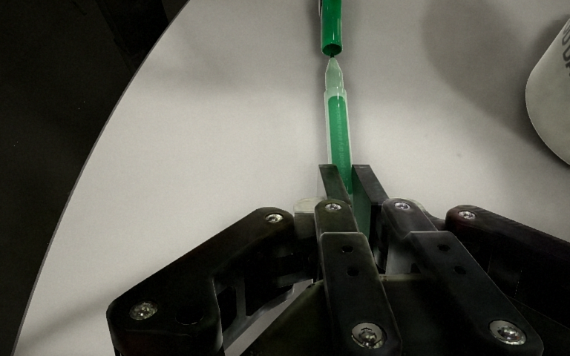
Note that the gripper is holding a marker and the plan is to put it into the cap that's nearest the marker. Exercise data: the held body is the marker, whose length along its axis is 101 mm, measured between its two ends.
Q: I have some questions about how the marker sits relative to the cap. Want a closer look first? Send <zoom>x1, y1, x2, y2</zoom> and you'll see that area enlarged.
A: <zoom>290, 0, 390, 100</zoom>
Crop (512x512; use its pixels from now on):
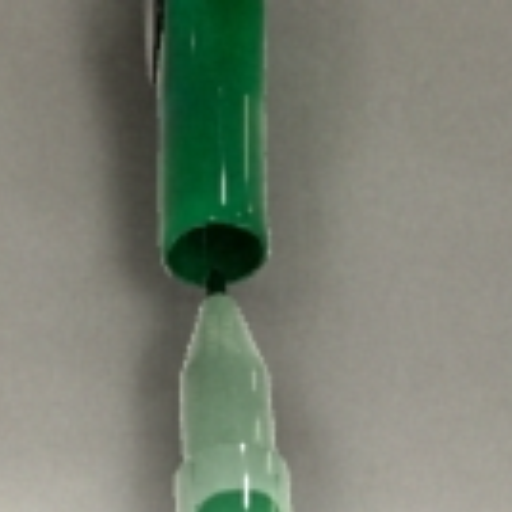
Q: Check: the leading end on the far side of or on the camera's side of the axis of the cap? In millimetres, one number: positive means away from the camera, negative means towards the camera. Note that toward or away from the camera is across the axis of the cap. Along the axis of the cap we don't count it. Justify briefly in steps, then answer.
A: Leading end at [214, 262], cap at [215, 254]
Gap along the axis ≈ 0.3 mm
Pushed straight in, it lands at [214, 259]
Its miss has a component of 5.2 px away from the camera
Scale that way ≈ 6.64 px/mm
Offset = 5.2 / 6.64 = 0.8 mm
So: 0.8
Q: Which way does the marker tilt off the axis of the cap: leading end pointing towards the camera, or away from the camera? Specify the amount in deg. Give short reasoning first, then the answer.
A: Leading end at [214, 262]
20 mm back along its center line: [227, 431]
If it were straight, that would be at [223, 439]
The difference has a component of 6.7 px towards the camera
At about 6.05 px/mm, that's 6.7 / 6.05 = 1.1 mm
Its back end leans asin(1.1 / 20) = 3° that way, so its leading end points away from the camera
So: Away, 3 deg
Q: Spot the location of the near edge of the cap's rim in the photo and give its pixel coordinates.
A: [213, 223]
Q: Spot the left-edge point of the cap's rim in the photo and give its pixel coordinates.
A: [167, 258]
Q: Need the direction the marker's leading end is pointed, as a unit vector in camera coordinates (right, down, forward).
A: [-0.01, -0.91, 0.41]
